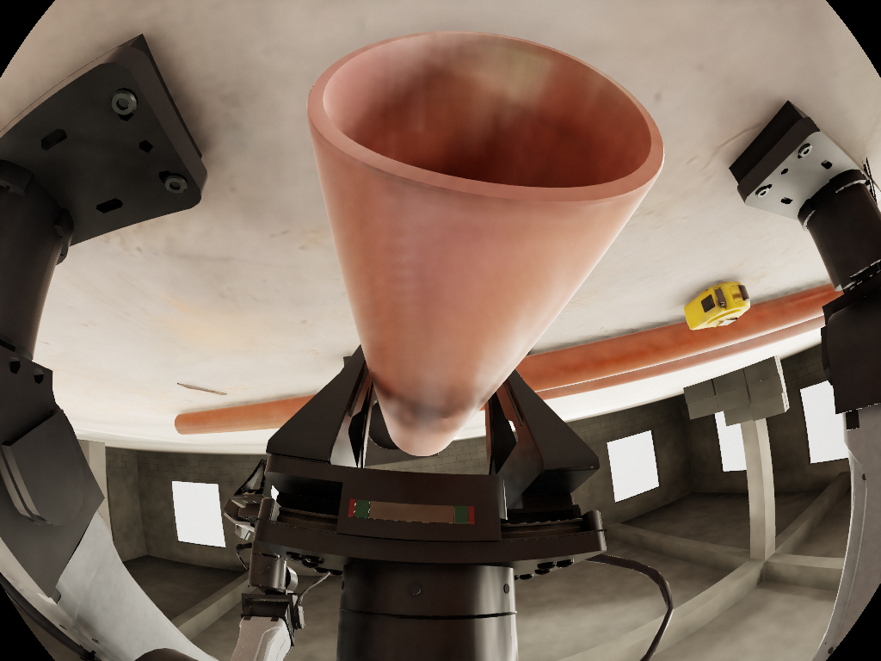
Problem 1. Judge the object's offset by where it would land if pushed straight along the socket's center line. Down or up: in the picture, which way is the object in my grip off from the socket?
down
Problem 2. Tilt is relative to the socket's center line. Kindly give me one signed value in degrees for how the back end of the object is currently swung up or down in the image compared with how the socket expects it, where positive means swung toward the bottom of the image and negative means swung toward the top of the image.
-6°
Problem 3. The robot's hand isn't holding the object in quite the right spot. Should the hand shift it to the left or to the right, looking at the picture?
It should shift it to the left.
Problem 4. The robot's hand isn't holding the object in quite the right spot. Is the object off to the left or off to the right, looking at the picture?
It's off to the right.
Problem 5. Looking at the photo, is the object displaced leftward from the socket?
No
